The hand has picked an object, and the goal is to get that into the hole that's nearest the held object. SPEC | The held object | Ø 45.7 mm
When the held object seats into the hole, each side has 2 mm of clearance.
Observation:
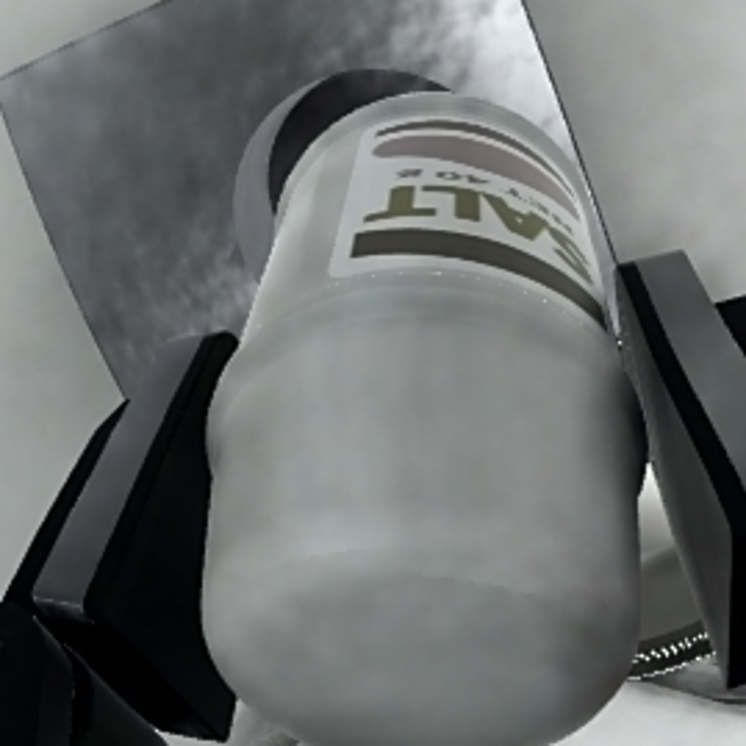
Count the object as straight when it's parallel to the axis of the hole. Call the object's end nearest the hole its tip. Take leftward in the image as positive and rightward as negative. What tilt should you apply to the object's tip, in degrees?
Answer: 1.6°
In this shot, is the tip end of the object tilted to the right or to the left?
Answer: It's tilted to the right.
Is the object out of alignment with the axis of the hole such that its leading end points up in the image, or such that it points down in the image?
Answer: up
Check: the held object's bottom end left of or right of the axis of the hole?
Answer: right
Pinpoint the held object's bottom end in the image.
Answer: (435, 248)
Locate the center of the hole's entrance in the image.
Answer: (375, 215)
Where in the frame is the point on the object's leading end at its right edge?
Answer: (595, 246)
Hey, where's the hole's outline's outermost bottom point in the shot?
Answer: (379, 349)
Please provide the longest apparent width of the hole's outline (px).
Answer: 290 px
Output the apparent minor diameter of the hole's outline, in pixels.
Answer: 277 px
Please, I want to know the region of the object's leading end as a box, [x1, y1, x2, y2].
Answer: [277, 90, 595, 380]
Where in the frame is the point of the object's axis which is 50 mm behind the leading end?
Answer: (419, 493)
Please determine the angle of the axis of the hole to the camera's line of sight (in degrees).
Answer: 14.6°
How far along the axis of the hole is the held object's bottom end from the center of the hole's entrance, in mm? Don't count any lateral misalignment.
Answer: Unclear from nearly end-on: about 13 to 27 mm. A side view would settle it.
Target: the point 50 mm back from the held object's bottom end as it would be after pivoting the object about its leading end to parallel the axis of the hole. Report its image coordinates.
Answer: (435, 425)
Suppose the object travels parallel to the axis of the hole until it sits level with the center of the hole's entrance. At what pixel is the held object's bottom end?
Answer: (435, 214)
